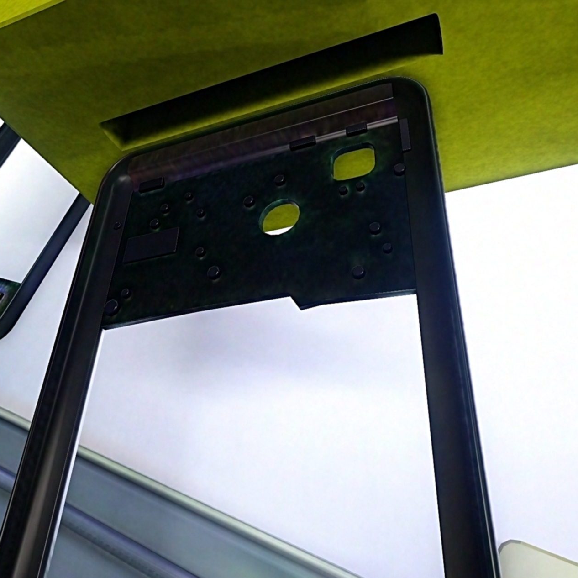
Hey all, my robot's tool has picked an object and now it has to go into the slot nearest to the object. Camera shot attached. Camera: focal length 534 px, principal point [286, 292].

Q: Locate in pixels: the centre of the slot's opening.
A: [256, 91]

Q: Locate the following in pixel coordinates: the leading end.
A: [253, 125]

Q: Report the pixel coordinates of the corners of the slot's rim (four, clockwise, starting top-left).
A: [96, 123], [437, 11], [444, 54], [121, 151]

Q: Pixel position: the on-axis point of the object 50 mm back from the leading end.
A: [235, 311]

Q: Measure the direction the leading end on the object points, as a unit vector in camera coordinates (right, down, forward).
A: [0.04, -0.86, 0.51]

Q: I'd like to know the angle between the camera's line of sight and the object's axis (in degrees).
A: 42.3°

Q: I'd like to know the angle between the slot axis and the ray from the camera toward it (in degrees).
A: 39.2°

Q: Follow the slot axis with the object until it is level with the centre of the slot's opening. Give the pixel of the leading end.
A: [255, 108]

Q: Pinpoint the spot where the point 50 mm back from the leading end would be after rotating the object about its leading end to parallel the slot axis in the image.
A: [238, 312]

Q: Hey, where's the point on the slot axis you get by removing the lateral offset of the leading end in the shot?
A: [255, 109]

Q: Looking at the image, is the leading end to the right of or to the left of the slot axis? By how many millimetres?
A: Left, 0.1 mm

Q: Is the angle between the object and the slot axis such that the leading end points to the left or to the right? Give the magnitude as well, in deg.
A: Right, 0.6°

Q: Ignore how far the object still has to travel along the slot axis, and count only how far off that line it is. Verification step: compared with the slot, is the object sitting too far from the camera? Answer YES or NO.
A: YES

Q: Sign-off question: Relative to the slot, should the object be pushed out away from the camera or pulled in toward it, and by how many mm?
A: In toward the camera, 5.0 mm

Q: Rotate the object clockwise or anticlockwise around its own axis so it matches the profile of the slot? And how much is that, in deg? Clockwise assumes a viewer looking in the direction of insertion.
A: Clockwise, 0.3°

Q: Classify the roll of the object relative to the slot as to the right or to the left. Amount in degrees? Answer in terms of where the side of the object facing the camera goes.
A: Left, 0.3°

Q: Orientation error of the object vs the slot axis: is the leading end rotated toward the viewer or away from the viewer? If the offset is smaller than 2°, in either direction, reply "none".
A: none
